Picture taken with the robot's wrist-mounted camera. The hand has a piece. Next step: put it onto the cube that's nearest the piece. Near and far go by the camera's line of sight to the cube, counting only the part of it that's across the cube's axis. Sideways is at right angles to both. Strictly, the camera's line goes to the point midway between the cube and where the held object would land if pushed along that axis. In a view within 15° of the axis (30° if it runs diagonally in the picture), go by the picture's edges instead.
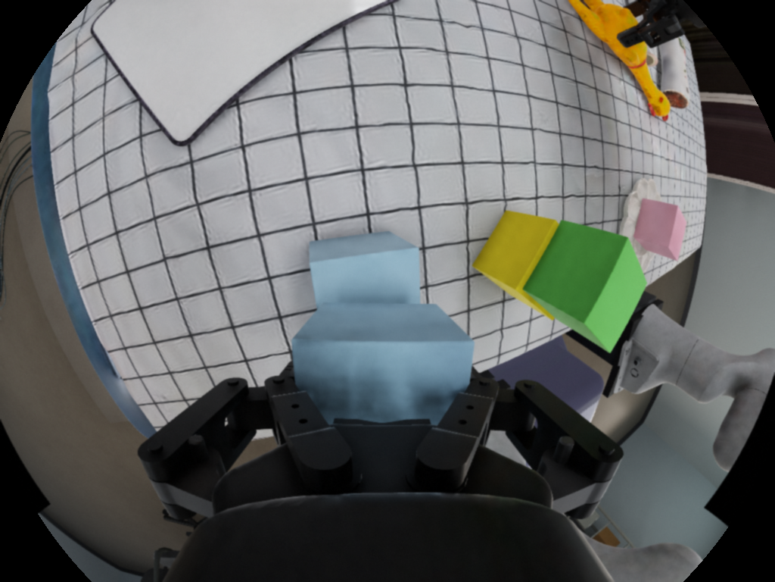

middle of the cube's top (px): (370, 306)
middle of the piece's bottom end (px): (379, 357)
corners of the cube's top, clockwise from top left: (308, 262), (419, 247), (422, 340), (326, 360)
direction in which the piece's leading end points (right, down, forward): [-0.04, -0.16, 0.99]
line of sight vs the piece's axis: 23°
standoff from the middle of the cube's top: 23 mm
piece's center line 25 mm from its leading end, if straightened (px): (389, 381)
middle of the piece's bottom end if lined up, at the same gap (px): (379, 321)
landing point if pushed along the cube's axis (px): (371, 339)
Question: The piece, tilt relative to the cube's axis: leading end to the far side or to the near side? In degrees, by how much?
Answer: 15° to the far side
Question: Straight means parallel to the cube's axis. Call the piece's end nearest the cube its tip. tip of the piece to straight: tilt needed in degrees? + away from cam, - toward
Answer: -15°
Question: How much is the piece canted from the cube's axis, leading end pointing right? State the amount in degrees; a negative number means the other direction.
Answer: 7
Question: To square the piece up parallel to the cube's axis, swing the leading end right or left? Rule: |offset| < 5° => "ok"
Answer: left
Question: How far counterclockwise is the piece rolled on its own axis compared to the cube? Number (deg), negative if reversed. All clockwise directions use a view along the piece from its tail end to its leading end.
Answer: -7
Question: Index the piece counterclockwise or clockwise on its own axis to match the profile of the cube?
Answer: counterclockwise
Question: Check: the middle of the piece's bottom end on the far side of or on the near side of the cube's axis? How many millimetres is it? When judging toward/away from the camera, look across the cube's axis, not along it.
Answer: 23 mm to the far side
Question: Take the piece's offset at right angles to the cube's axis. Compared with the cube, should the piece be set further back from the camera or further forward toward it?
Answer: Further forward
